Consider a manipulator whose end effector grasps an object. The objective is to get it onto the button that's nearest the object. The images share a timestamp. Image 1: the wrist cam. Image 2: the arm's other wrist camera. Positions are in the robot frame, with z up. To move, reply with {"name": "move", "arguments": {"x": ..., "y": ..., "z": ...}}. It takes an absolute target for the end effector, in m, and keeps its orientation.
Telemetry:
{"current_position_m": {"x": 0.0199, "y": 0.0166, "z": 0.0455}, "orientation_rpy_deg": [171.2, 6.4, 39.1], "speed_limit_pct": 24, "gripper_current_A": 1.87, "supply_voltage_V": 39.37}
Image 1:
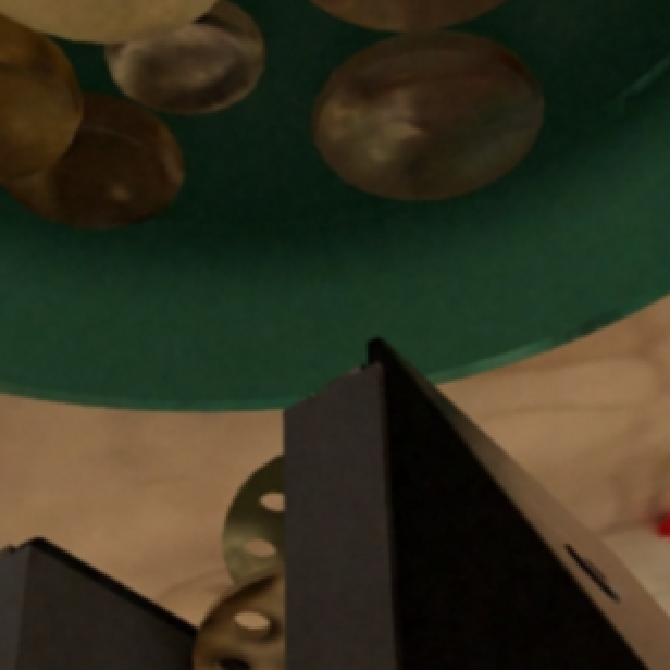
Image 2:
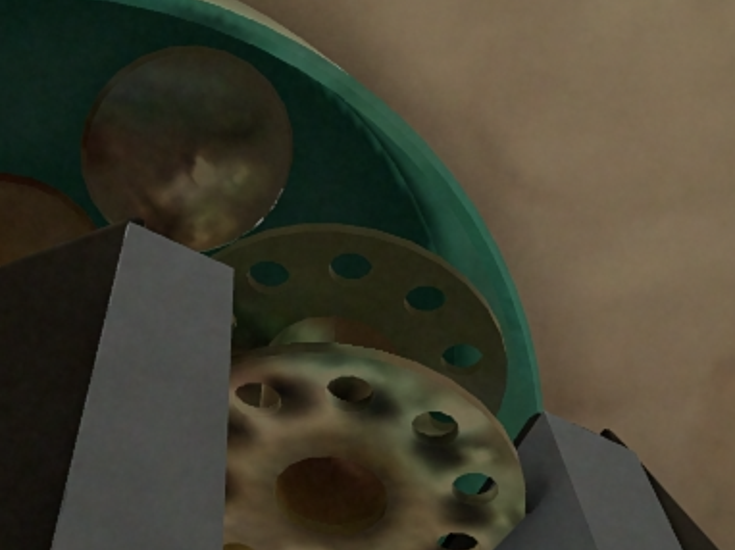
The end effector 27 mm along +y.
{"name": "move", "arguments": {"x": 0.0199, "y": 0.0436, "z": 0.0455}}

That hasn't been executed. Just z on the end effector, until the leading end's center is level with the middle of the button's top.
{"name": "move", "arguments": {"x": 0.0199, "y": 0.0166, "z": 0.0120}}

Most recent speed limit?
24%
